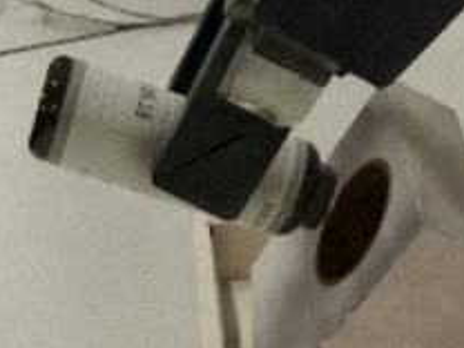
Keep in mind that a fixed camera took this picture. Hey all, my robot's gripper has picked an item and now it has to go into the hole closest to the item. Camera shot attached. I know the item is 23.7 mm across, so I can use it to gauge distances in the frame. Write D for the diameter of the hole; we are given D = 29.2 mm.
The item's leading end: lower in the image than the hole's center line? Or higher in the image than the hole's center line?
Higher
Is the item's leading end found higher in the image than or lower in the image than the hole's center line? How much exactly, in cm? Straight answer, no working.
Higher, 0.23 cm
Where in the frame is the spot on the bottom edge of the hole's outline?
[324, 279]
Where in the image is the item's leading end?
[321, 198]
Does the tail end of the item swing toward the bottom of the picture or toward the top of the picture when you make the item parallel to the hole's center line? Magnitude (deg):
Up, 5°
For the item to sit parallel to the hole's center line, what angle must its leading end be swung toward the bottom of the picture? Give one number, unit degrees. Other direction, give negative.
5
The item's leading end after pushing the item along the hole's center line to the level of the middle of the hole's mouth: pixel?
[345, 209]
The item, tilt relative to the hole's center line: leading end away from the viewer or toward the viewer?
Toward
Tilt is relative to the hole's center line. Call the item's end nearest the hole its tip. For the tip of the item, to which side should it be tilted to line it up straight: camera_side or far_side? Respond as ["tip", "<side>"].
["tip", "far_side"]
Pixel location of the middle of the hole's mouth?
[351, 222]
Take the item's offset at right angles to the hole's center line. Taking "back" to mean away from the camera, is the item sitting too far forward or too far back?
too far back
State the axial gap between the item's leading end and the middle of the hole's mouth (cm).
0.70 cm
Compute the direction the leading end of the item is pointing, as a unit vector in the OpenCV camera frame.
[0.93, 0.25, 0.25]
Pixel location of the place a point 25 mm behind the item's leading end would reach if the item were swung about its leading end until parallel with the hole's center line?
[229, 157]
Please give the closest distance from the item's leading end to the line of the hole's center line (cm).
0.68 cm
